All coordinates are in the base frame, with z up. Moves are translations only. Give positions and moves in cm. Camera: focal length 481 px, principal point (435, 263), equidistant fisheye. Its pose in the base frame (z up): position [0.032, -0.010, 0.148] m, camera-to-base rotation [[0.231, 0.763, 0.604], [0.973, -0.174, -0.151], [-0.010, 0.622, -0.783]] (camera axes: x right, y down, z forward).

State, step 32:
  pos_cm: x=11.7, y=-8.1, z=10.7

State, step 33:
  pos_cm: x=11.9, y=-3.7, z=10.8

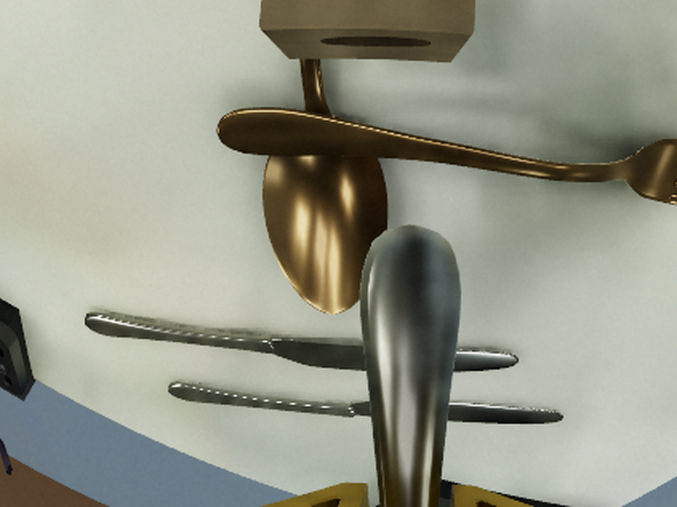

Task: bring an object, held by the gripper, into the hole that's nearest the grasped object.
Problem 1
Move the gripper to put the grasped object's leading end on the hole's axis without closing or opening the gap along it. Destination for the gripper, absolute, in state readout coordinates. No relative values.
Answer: x=11.9, y=-4.5, z=10.4

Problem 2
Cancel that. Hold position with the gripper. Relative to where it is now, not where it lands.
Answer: x=0.0, y=0.0, z=0.0

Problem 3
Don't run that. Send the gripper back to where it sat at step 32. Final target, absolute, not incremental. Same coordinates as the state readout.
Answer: x=11.7, y=-8.1, z=10.7
